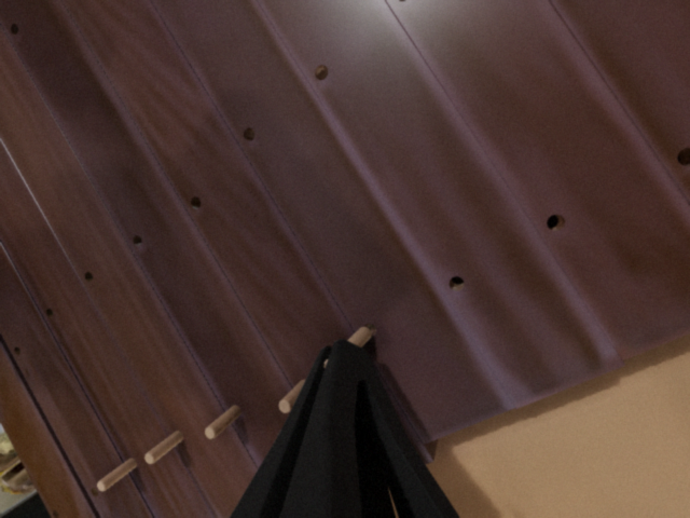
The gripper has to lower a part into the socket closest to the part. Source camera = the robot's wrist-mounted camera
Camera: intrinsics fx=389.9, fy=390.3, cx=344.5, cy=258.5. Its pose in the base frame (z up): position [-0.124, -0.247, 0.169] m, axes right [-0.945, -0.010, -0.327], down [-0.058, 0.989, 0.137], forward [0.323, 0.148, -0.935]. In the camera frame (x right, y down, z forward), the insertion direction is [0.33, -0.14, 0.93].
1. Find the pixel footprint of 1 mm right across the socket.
2.4

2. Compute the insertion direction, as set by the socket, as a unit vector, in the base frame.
[0.00, 0.00, -1.00]

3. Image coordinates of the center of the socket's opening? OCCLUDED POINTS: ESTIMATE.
(369, 329)

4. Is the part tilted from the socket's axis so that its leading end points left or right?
Right

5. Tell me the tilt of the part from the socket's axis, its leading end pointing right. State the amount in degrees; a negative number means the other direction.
7

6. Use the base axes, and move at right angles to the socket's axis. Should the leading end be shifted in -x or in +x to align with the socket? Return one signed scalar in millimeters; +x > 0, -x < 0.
-1

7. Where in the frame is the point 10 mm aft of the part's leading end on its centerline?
(355, 343)

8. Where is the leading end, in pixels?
(365, 332)

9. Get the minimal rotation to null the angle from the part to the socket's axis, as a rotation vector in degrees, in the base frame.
[6, -7, 0]

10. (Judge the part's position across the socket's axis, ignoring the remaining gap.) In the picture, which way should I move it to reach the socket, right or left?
right

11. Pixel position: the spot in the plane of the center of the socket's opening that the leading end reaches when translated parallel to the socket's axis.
(366, 331)

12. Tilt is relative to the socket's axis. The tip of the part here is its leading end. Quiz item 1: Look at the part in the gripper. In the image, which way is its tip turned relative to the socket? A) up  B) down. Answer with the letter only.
A

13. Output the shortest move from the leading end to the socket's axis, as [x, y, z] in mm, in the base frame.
[-1.3, -0.9, 0.0]

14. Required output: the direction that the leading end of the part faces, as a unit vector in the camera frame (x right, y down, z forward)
[0.44, -0.23, 0.87]

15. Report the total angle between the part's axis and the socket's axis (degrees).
10
